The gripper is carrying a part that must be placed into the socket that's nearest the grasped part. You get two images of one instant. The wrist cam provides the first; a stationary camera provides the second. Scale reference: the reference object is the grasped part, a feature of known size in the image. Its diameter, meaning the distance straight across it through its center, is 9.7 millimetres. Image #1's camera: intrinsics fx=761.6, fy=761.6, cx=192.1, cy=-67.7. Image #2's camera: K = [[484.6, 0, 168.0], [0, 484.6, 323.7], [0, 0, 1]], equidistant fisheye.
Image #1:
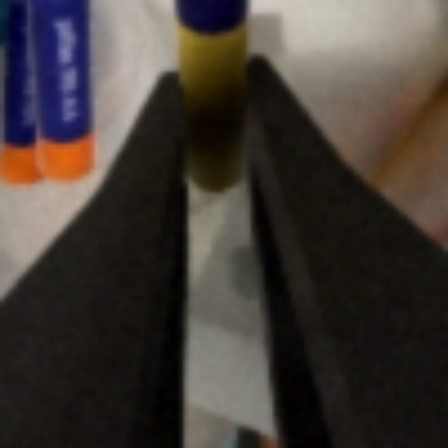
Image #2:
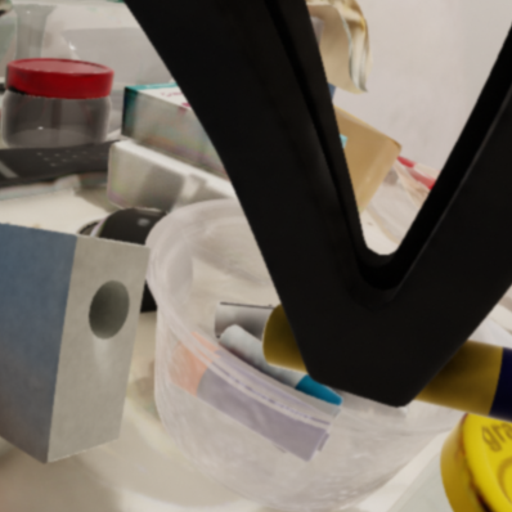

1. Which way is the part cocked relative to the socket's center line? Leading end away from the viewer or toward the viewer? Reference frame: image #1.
Away

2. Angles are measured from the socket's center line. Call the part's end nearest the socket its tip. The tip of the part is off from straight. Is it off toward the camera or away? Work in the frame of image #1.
away

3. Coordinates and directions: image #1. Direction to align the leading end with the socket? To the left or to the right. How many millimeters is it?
Right, 6 mm

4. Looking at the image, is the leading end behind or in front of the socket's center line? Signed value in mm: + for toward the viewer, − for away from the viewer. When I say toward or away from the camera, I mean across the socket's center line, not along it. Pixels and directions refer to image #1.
0
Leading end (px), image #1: (216, 168)
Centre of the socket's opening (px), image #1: (253, 270)
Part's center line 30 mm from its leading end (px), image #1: (212, 31)
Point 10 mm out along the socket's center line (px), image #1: (253, 236)
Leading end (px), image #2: (273, 333)
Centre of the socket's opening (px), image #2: (110, 310)
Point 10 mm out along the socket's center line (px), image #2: (155, 323)
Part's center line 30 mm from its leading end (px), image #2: (467, 375)
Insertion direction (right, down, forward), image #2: [-0.81, -0.23, 0.53]
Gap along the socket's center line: 28 mm
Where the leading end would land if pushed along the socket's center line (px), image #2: (131, 296)
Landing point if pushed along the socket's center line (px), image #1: (219, 272)

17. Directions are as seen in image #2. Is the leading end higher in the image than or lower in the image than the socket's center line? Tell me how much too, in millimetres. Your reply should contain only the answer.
Higher, 3 mm

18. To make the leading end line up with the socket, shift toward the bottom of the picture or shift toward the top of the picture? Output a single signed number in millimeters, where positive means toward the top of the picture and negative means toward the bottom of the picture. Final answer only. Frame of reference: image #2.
-3
